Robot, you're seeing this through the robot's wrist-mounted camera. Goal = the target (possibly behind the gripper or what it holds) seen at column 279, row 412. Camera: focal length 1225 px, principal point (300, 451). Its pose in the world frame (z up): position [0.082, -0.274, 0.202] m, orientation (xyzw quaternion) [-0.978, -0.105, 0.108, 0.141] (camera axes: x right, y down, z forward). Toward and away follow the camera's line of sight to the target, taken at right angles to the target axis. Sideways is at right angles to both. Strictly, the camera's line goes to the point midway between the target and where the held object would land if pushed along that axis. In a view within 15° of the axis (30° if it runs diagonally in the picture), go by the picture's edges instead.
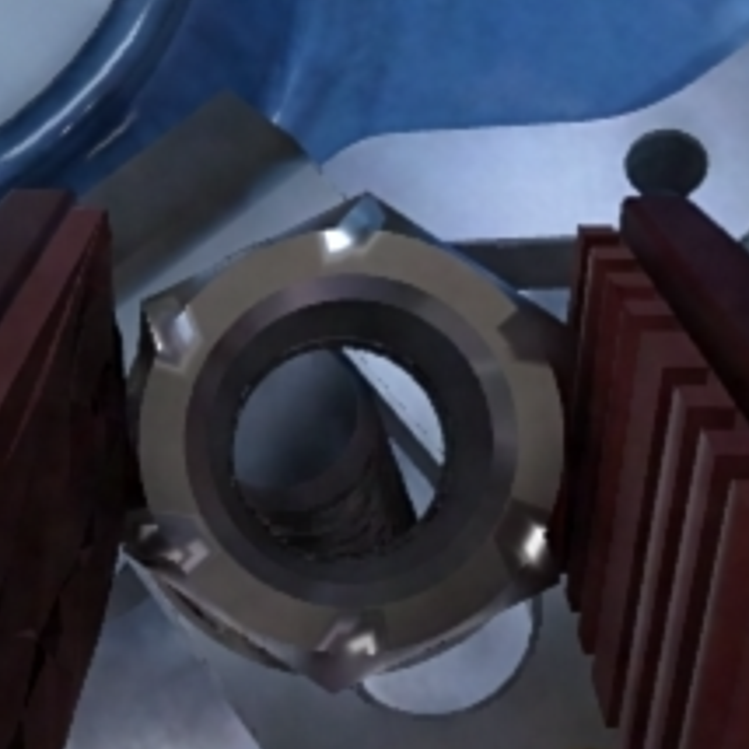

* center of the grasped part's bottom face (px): (338, 452)
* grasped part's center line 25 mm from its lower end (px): (351, 440)
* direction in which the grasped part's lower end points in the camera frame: [0.00, 0.03, 1.00]
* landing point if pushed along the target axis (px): (349, 474)
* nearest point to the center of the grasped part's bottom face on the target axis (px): (264, 387)

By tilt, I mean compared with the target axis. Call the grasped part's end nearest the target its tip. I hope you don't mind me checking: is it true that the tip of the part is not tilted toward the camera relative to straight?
Yes

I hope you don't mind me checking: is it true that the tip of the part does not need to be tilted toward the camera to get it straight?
No

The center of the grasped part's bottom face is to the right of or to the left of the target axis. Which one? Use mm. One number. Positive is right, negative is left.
2.4

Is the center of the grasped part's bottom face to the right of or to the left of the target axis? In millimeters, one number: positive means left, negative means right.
-2.4

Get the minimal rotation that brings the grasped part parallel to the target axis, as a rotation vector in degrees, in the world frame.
[-13, -14, 0]

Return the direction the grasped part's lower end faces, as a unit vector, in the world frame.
[-0.23, 0.23, -0.94]

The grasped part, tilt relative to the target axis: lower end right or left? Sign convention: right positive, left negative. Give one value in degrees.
-1

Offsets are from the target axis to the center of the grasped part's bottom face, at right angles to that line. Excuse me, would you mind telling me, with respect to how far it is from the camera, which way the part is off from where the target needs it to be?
Too near the camera

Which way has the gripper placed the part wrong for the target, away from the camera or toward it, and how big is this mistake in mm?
Toward the camera, 7.4 mm.
